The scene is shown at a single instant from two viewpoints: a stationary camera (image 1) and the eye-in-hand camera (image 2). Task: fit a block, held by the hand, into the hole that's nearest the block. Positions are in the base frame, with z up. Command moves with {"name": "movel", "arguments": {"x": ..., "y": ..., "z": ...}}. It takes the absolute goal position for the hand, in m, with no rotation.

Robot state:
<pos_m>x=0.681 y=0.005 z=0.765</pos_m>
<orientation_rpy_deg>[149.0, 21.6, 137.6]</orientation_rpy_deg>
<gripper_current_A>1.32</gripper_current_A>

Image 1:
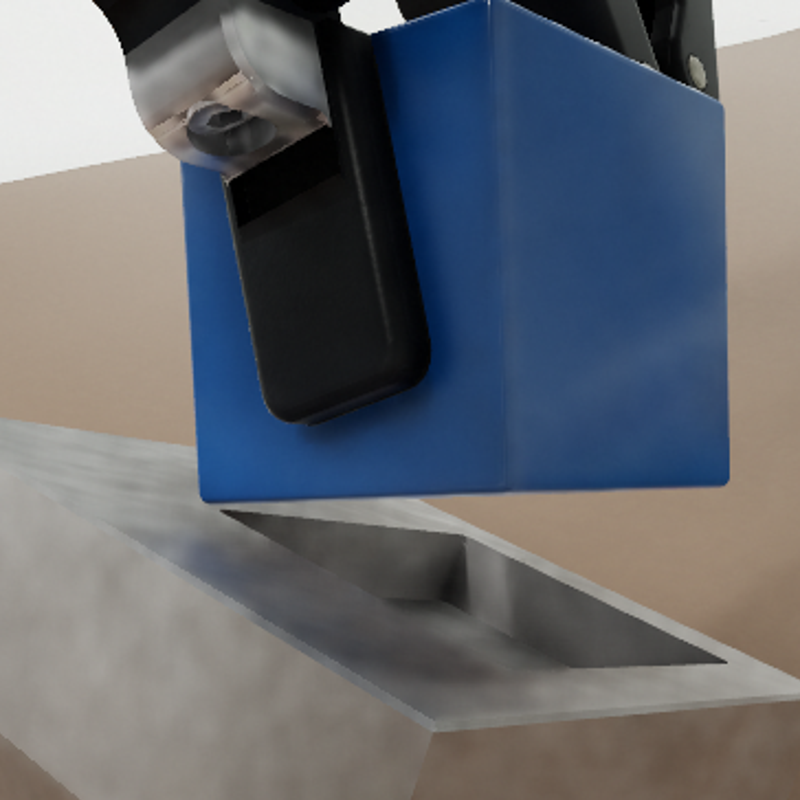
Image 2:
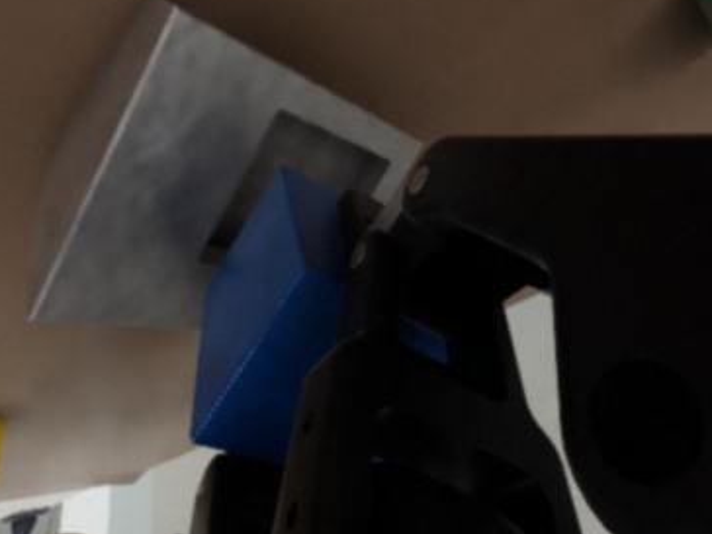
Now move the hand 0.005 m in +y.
{"name": "movel", "arguments": {"x": 0.681, "y": 0.010, "z": 0.765}}
